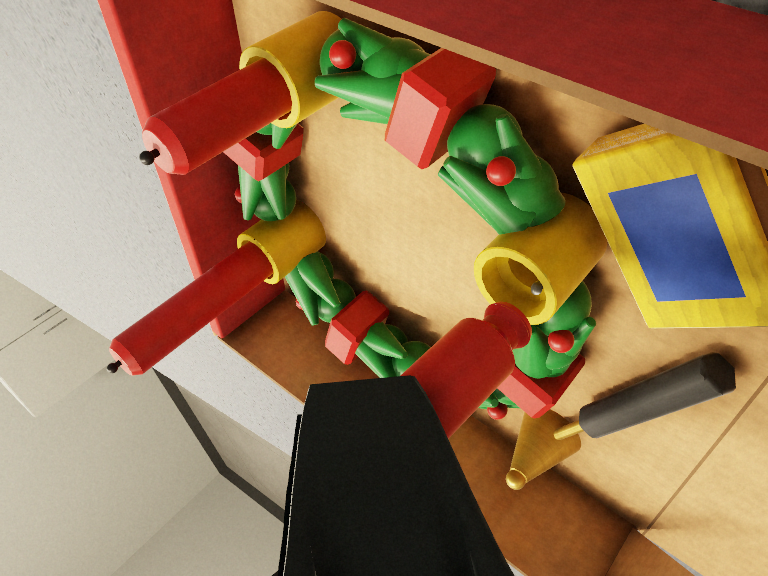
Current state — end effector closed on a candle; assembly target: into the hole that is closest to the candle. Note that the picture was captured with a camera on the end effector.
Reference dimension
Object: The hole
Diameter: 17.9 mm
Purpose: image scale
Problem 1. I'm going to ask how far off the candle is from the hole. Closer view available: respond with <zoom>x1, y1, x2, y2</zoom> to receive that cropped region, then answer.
<zoom>420, 180, 670, 430</zoom>
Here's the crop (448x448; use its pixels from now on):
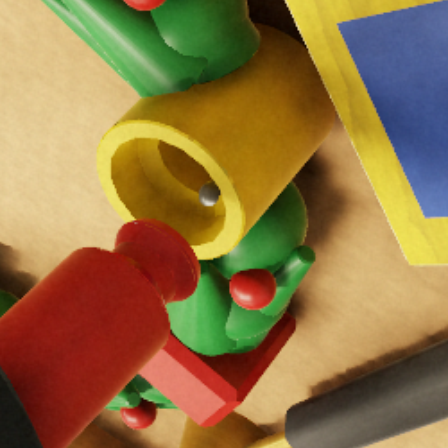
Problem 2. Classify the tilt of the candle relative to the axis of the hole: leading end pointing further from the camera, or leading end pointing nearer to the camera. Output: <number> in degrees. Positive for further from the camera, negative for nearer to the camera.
-2
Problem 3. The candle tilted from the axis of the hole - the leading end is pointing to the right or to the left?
right
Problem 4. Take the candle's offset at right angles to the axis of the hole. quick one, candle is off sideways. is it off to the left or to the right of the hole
to the right
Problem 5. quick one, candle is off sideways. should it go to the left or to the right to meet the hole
to the left
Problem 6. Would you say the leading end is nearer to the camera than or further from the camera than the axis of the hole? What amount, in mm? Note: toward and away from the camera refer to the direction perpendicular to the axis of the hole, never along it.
7.5 mm nearer
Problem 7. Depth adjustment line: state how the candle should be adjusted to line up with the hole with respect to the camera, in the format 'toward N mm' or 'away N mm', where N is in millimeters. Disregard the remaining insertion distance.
away 7.5 mm
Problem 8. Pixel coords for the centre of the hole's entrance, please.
(166, 192)
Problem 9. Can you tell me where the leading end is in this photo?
(164, 252)
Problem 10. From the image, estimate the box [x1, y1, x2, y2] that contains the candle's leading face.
[126, 213, 204, 290]
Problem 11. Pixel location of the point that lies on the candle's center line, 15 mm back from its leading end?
(91, 323)
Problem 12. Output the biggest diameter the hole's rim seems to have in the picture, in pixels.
133
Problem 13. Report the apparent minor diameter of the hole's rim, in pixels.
83
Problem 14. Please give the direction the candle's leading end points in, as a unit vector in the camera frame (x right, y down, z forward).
[0.69, -0.55, 0.47]
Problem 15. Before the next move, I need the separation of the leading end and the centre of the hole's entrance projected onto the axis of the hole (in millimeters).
13.6
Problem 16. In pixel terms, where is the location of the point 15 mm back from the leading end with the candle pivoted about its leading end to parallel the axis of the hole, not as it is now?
(98, 327)
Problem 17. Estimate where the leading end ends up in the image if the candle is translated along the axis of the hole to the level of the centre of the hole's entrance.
(218, 191)
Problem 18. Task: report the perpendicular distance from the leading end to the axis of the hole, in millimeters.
9.1
